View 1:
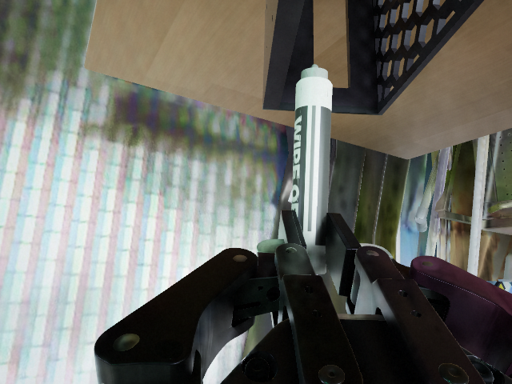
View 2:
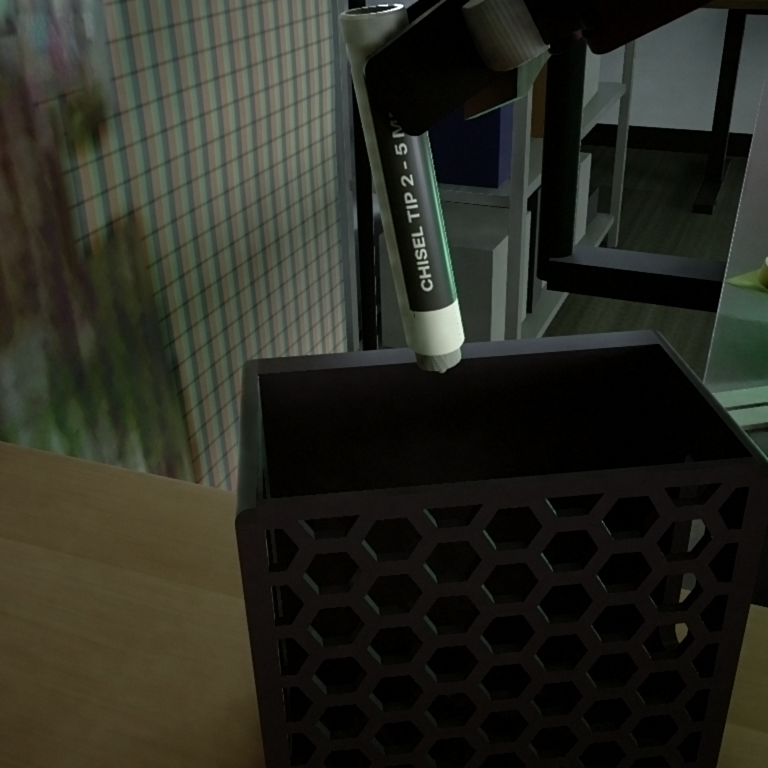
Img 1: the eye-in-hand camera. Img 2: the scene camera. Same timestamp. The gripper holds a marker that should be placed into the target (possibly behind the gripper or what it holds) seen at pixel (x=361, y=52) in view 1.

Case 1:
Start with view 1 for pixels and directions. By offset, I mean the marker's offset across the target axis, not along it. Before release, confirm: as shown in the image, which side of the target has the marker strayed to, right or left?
Left

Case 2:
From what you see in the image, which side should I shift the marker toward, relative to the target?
The right

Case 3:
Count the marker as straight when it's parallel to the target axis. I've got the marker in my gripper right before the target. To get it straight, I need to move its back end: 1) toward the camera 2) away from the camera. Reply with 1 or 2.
1

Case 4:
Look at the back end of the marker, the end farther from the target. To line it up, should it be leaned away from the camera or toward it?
Toward it

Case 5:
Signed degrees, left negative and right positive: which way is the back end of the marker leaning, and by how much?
-3°

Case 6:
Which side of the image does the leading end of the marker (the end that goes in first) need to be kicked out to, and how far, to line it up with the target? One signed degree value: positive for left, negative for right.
3°

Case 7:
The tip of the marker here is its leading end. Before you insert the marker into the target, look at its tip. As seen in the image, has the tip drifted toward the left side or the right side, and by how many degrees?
The right side, 3 degrees

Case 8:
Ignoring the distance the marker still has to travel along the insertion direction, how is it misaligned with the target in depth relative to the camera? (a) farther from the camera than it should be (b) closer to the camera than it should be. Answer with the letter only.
a

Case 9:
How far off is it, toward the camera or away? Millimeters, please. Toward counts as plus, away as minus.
-2.5 mm

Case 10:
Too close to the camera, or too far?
Too far.
